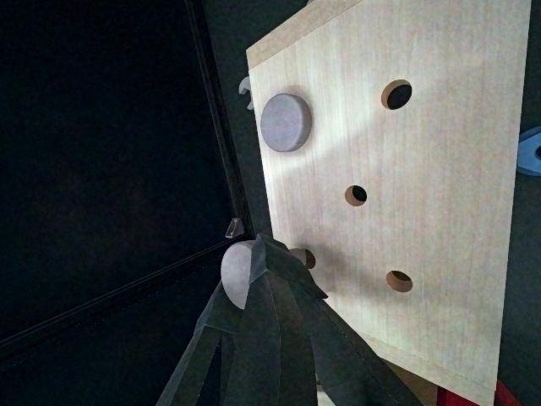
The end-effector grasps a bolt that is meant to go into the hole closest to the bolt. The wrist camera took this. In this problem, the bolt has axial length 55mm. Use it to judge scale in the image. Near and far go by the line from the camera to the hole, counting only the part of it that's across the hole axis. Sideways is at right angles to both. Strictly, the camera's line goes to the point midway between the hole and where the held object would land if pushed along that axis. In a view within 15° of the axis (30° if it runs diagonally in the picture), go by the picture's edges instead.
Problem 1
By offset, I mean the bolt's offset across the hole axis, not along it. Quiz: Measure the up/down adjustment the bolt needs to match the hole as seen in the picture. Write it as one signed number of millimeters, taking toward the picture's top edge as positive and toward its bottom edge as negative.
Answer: -4 mm
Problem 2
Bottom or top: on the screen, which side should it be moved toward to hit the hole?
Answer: bottom
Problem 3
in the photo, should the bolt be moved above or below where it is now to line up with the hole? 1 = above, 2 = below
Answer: 2
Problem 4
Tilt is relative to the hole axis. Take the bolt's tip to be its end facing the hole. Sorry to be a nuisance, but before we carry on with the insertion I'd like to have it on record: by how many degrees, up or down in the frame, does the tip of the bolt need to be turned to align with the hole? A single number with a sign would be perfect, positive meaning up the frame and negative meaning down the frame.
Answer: +11°
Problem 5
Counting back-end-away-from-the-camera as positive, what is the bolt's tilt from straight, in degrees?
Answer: -13 degrees
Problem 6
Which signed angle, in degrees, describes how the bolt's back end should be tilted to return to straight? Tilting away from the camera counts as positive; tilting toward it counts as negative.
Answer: +13°
